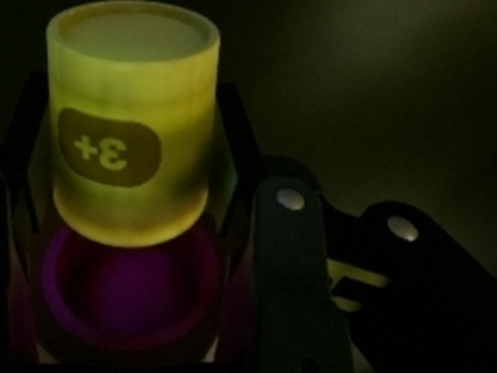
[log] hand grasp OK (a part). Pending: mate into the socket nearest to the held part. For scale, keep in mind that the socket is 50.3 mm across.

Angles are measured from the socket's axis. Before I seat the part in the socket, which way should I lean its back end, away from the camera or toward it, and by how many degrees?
Away from the camera, by 3 degrees.

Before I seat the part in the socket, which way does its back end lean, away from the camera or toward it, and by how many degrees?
Toward the camera, by 3 degrees.

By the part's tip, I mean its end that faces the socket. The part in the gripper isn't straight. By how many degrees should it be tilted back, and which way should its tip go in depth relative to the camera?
3°, tip toward the camera

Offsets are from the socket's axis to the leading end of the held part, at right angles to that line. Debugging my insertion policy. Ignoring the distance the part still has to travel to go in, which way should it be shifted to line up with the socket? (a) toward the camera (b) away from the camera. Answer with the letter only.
a
